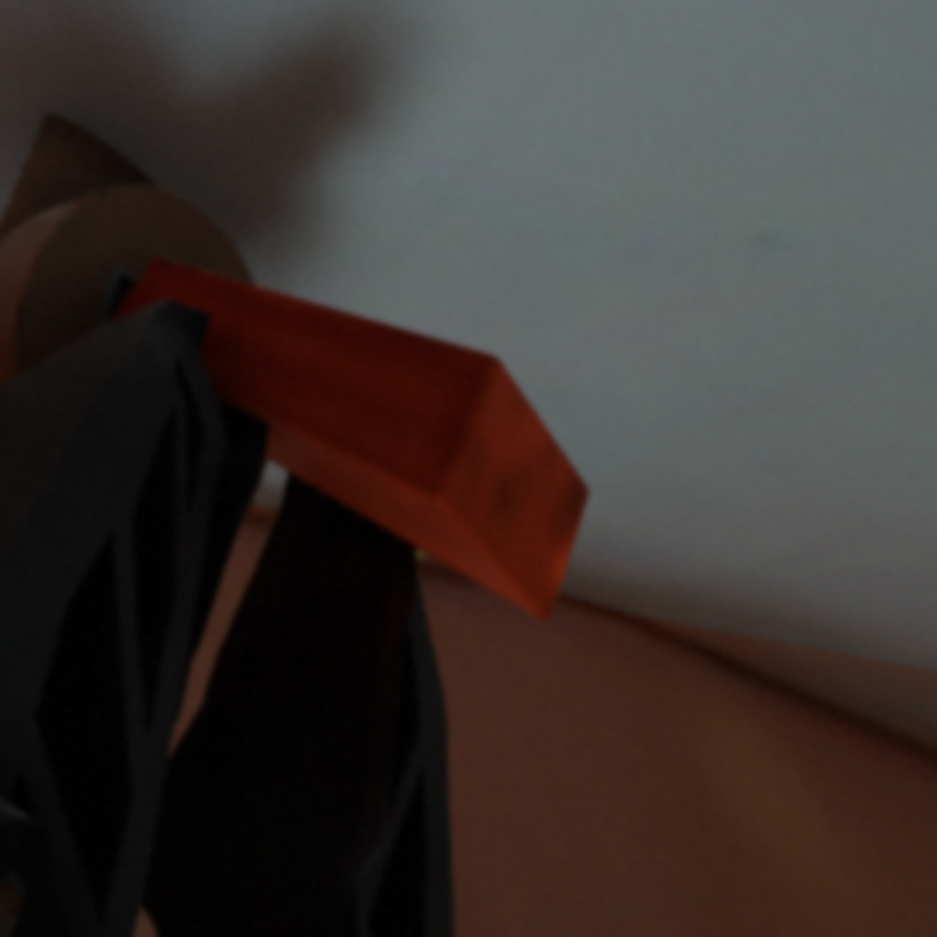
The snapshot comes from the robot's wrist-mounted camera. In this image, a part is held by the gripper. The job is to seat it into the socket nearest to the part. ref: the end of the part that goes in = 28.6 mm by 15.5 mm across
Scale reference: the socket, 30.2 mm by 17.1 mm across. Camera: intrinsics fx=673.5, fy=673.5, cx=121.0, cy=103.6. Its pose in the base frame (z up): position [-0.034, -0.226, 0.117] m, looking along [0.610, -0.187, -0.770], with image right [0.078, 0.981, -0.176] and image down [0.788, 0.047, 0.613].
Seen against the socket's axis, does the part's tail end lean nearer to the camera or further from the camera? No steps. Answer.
Nearer
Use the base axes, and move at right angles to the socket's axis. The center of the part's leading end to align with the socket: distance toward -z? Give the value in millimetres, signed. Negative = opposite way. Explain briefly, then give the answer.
Move toward the bottom of the picture ≈ 2.9 mm, along [0.53, 0.21, 0.82]
Move further from the camera ≈ 1.1 mm, along [0.57, 0.62, -0.53]
z: 2.9 × 0.82 + 1.1 × -0.53 = 1.8 mm
So: -1.8
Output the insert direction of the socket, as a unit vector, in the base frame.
[0.62, -0.75, -0.21]
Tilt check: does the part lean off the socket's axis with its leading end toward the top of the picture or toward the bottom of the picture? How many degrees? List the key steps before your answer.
Leading end at (174, 338)
50 mm back along its center line: (446, 459)
If it were straight, that would be at (460, 304)
The difference has a component of 152.0 px toward the bottom of the picture
At about 9.38 px/mm, that's 152.0 / 9.38 = 16.2 mm
Its tail end leans asin(16.2 / 50) = 19° that way, so its leading end points toward the top of the picture
So: 19° up
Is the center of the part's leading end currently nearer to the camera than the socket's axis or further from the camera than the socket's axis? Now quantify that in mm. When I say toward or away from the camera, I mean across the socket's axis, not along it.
1.1 mm nearer
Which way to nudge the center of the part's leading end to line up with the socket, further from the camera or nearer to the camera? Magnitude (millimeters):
1.1 mm further
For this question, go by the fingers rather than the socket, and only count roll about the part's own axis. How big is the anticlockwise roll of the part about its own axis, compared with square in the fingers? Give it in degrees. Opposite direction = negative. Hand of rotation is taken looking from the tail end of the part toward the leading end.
2
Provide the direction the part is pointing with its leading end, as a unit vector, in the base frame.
[0.49, -0.69, -0.54]
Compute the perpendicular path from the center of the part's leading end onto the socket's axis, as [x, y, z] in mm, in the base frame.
[2.2, 1.3, 1.8]
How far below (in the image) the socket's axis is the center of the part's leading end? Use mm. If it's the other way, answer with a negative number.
-2.9
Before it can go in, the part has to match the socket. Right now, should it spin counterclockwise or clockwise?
counterclockwise
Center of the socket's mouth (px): (166, 357)
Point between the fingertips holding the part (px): (312, 361)
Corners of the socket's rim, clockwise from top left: (120, 271), (229, 349), (212, 441), (90, 365)
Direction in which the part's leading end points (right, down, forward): [-0.54, 0.02, 0.84]
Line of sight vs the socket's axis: 45°
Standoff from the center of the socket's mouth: 3.6 mm
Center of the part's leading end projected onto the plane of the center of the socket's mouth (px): (160, 340)
